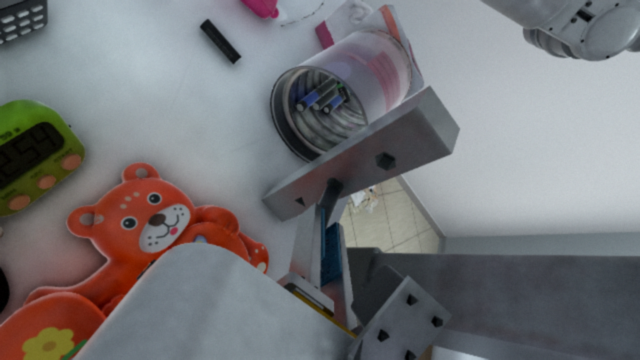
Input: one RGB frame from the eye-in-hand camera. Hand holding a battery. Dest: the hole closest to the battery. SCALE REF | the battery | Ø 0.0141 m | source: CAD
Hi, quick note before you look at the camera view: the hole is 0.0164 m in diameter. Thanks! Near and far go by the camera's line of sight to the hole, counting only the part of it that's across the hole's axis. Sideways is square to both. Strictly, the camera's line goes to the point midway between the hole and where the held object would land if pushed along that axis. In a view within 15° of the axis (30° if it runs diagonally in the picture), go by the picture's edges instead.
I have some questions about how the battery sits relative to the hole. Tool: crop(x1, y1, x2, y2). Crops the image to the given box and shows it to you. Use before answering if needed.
crop(290, 150, 390, 250)
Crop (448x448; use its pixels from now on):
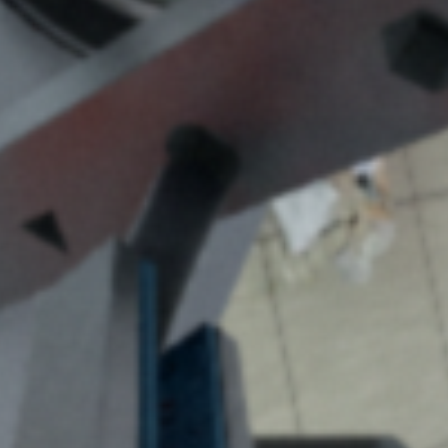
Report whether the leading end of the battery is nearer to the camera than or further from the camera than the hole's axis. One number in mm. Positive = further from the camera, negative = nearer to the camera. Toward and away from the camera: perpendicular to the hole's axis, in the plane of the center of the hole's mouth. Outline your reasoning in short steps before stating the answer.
Leading end at [195, 178], hole at [202, 157]
Gap along the axis ≈ 0.5 mm
Pushed straight in, it lands at [196, 176]
Its miss has a component of 18.6 px further from the camera
Scale that way ≈ 3.31 px/mm
Offset = 18.6 / 3.31 = 5.6 mm
=> +5.6
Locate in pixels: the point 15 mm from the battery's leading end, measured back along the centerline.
[170, 235]
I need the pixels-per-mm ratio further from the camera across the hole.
3.4
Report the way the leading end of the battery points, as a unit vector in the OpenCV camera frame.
[0.35, -0.69, 0.63]
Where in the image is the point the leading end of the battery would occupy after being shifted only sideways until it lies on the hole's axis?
[201, 159]
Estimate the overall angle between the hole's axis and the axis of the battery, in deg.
9
